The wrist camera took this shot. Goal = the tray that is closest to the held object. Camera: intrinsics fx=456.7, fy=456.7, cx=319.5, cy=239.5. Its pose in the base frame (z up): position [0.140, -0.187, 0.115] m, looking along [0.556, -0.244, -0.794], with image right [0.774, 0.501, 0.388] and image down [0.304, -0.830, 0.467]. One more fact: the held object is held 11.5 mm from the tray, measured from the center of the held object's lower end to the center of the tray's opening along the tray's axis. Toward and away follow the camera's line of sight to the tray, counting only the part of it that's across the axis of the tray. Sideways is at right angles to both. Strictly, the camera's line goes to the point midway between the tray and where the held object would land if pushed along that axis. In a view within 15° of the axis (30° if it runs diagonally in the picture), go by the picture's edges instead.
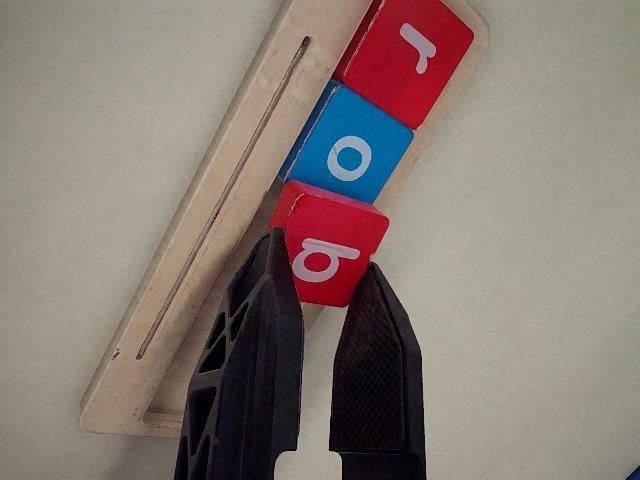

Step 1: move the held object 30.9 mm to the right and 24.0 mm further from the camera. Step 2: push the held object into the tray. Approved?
Not yet. That move goes the wrong way. Turn the held object 7 deg clockwise, as seen from its back end. Move the held object 30.9 mm to the left and 24.0 mm further from the camera. Then slide it straight in.

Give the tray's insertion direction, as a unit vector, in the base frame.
[0.00, 0.00, -1.00]

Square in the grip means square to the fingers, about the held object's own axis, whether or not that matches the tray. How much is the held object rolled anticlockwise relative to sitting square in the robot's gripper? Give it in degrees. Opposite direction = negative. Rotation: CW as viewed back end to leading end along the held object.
7

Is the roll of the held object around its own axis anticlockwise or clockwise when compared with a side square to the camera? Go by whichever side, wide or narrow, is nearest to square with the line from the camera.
Anticlockwise

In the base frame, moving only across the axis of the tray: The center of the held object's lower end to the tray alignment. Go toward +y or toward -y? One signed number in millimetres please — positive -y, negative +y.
39.2

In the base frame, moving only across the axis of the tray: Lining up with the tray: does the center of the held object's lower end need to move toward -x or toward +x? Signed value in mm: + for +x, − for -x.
1.5

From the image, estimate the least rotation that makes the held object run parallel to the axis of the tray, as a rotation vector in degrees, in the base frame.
[1, 0, 0]

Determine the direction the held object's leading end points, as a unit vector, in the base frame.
[-0.01, -0.01, -1.00]
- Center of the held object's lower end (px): (313, 240)
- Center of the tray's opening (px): (247, 321)
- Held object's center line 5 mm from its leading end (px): (320, 248)
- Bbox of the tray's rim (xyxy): [139, 177, 358, 430]
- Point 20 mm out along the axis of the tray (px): (264, 360)
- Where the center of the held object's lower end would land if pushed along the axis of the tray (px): (299, 223)
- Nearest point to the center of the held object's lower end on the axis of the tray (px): (256, 342)
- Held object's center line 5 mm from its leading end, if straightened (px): (319, 248)
